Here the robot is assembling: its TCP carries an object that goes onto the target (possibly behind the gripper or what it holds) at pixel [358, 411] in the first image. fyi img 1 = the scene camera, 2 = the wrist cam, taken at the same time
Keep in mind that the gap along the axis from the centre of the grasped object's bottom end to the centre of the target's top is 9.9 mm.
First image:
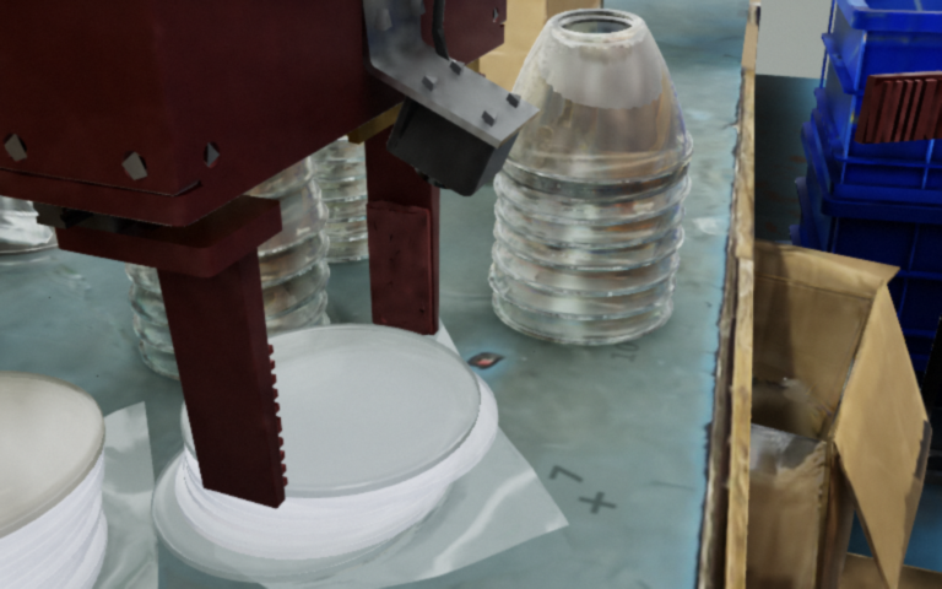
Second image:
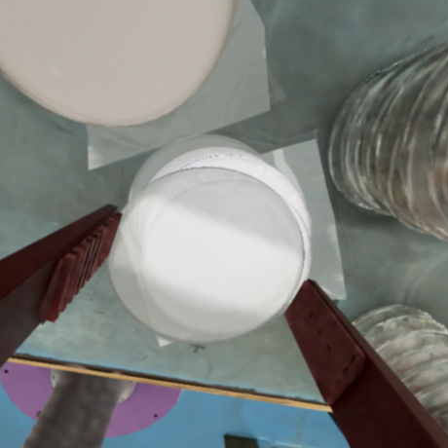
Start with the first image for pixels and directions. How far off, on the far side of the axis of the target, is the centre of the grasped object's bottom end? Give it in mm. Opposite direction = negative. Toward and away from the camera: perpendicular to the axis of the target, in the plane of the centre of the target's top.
-9.6

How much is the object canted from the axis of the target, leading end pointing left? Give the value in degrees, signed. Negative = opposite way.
0

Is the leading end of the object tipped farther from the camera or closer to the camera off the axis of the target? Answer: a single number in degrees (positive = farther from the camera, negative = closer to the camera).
+1

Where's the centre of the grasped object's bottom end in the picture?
(332, 402)

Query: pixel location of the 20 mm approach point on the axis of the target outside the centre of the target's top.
(354, 354)

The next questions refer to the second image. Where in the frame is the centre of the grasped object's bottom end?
(207, 264)

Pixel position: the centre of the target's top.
(228, 265)

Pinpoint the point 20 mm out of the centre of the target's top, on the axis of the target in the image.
(233, 287)

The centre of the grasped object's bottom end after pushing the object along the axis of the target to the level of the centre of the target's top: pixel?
(206, 254)

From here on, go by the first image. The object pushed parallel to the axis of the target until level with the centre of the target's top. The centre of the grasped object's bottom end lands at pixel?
(335, 431)

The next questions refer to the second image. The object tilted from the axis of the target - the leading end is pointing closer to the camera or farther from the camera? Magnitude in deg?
0°
